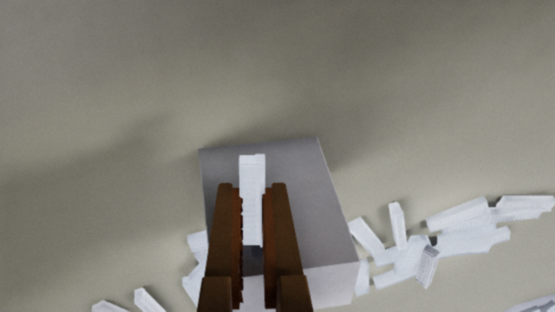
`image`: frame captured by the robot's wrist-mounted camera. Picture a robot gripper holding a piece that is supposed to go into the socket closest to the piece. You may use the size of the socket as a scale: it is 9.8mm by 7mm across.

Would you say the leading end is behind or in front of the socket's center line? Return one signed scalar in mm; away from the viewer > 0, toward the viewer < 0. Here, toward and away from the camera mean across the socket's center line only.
0.2
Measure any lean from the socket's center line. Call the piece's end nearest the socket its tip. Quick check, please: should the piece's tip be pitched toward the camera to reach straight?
No
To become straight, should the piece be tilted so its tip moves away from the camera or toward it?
It should be tilted so its tip moves away from the camera.
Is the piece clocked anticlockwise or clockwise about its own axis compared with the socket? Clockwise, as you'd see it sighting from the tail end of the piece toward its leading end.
Clockwise
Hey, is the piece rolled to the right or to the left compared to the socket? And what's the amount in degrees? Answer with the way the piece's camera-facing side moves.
9° left
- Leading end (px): [252, 242]
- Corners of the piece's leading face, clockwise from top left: [240, 238], [264, 238], [264, 247], [240, 247]
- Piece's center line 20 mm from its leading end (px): [252, 189]
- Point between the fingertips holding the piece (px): [252, 199]
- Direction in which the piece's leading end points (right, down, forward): [-0.02, 0.88, 0.47]
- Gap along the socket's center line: 2.0 mm
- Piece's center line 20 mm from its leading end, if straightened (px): [252, 202]
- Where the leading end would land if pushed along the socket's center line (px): [252, 246]
